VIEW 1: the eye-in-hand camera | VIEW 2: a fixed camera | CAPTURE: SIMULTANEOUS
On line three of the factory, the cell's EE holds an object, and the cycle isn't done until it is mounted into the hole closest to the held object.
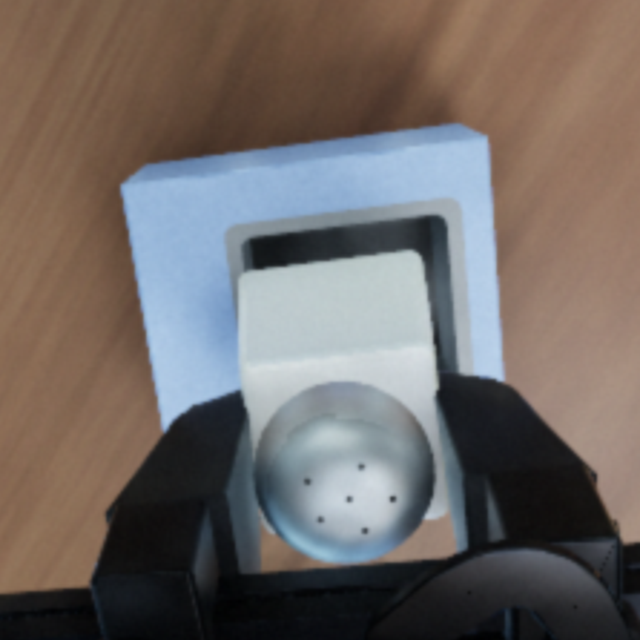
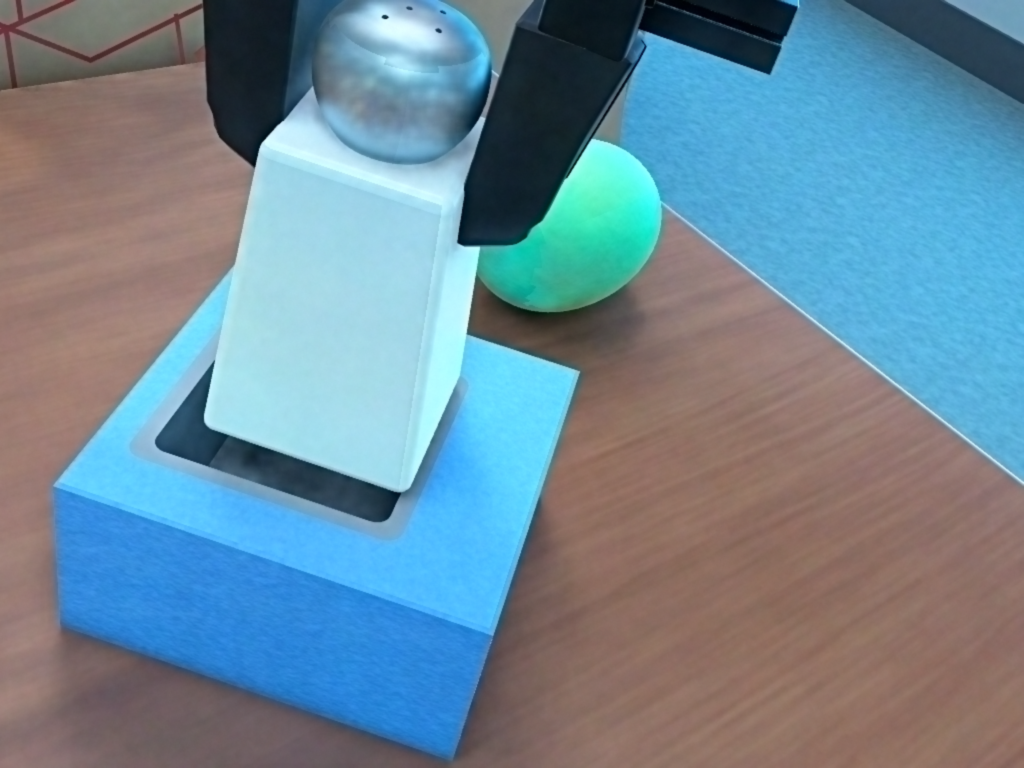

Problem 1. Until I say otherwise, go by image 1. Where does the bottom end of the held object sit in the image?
(338,342)

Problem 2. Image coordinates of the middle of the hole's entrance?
(352,320)

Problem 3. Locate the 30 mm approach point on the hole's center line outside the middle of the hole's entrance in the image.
(362,366)

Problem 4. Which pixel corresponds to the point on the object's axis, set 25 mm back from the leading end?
(341,381)

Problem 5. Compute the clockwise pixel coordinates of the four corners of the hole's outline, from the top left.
(239,238), (446,212), (460,399), (265,421)

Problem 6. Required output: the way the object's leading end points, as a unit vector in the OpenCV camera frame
[0.06, -0.28, 0.96]

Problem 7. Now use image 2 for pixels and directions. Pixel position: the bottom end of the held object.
(337,400)

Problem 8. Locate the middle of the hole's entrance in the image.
(311,413)

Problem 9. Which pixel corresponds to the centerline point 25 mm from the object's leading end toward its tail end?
(357,289)

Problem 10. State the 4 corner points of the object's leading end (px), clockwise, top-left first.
(278,313), (461,374), (405,499), (198,428)

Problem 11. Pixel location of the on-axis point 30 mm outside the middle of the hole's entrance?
(330,275)

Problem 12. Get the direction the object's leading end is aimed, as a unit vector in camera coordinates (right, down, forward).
[-0.22, 0.73, 0.64]

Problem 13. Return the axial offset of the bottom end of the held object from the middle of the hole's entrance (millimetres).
1.3

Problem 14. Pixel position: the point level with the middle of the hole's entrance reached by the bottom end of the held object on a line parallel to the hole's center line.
(337,405)

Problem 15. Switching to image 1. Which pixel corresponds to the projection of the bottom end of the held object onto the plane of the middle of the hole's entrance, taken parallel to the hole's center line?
(338,341)

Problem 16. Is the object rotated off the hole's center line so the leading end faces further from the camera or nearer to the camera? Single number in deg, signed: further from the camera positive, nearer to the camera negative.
1

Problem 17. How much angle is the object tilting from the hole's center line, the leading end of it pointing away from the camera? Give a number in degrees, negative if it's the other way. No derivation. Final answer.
1

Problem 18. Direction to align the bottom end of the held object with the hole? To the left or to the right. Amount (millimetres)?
3.6 mm right

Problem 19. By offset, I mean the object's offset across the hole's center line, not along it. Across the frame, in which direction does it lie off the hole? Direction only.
left

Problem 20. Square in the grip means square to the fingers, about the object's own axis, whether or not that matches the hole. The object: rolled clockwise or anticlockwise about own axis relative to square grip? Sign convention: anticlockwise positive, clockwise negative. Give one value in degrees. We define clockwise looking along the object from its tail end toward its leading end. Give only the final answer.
1

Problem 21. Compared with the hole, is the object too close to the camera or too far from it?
Too far

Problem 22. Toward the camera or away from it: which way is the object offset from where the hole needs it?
Away

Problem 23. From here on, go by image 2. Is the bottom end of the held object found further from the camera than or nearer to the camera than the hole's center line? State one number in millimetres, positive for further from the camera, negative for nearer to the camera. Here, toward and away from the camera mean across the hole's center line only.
2.9

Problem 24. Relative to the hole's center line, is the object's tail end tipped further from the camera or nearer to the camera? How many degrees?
1° nearer

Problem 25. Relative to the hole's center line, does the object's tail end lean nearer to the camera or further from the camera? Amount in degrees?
1° nearer
